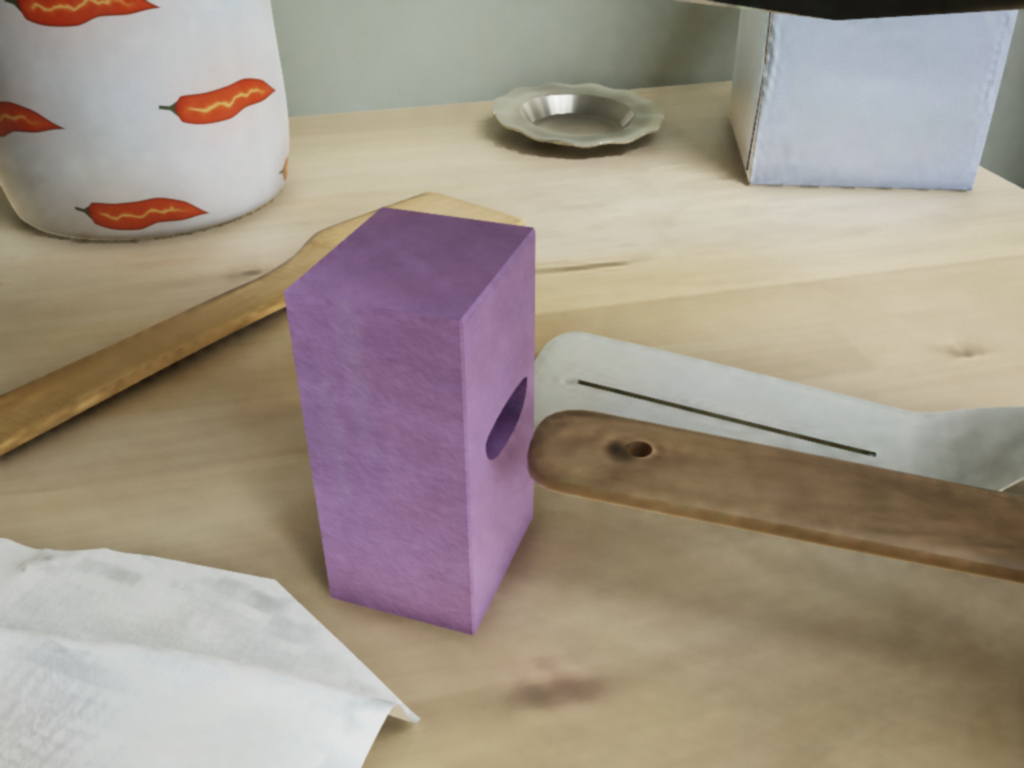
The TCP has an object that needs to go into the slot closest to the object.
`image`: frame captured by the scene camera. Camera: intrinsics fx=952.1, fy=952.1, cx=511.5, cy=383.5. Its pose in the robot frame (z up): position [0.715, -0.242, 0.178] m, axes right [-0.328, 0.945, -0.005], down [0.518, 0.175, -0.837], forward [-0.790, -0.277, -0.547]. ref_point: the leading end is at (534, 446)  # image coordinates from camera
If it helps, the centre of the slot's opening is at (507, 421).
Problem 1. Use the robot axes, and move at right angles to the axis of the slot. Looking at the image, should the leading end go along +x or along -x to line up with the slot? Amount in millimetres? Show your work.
Move toward the bottom of the picture ≈ -4.5 mm, along [0.61, 0.00, -0.79]
Move to the far side ≈ 2.6 mm, along [-0.79, 0.00, -0.61]
x: -4.5 × 0.61 + 2.6 × -0.79 = -4.8 mm
Answer: 4.8 mm -x
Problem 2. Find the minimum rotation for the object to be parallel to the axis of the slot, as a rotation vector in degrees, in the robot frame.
[0, 0, 0]
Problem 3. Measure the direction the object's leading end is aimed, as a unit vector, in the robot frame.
[0.01, -1.00, 0.00]
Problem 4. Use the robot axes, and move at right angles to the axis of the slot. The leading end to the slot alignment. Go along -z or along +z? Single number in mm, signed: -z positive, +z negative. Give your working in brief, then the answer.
Move toward the bottom of the picture ≈ -4.5 mm, along [0.61, 0.00, -0.79]
Move to the far side ≈ 2.6 mm, along [-0.79, 0.00, -0.61]
z: -4.5 × -0.79 + 2.6 × -0.61 = 2.0 mm
Answer: -2.0
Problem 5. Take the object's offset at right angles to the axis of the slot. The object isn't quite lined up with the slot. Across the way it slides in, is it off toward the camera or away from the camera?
toward
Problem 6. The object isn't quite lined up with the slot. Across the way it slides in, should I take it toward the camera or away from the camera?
away
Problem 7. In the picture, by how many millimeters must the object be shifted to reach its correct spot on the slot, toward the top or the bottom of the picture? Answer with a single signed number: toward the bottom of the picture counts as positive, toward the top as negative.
-4.5 mm
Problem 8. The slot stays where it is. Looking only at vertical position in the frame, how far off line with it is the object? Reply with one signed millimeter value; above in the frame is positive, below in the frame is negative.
-4.5 mm
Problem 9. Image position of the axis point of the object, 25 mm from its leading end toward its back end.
(640, 468)
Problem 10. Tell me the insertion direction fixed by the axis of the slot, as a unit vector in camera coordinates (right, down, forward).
[-0.94, -0.18, 0.28]
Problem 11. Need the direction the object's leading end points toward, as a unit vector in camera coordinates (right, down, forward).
[-0.95, -0.17, 0.27]
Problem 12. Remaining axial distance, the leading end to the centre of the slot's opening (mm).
8.3 mm
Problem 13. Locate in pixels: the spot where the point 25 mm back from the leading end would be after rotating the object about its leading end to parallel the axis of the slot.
(640, 468)
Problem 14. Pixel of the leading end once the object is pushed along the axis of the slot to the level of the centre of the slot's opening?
(500, 439)
